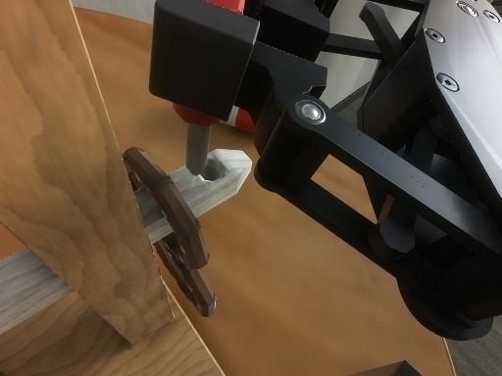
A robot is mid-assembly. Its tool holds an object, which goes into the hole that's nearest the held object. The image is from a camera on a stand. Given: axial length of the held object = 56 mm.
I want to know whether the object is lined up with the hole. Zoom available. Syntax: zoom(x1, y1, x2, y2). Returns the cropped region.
zoom(120, 110, 240, 230)
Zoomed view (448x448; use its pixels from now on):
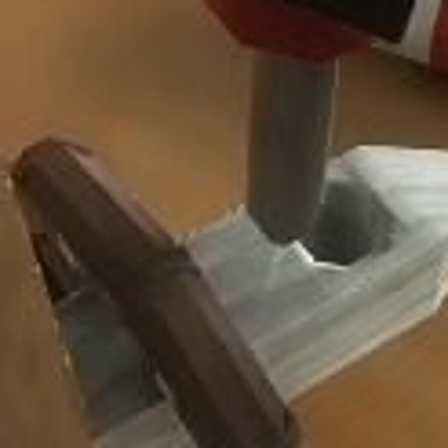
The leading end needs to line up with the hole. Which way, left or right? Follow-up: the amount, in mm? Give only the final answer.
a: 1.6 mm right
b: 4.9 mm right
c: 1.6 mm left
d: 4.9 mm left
b
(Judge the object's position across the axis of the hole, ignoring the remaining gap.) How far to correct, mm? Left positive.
-4.9 mm
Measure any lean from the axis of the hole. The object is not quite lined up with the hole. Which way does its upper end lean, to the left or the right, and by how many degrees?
To the right, 4°
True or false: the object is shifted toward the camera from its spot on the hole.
True
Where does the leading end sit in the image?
(281, 235)
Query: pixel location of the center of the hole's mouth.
(338, 224)
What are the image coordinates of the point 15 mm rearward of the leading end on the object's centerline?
(291, 115)
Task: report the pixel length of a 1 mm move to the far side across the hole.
9.1
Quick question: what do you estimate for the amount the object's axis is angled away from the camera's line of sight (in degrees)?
38
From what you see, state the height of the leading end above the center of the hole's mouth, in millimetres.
3.0
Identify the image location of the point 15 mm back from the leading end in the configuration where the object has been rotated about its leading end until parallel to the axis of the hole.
(276, 121)
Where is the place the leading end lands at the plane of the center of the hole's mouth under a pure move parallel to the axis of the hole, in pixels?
(282, 255)
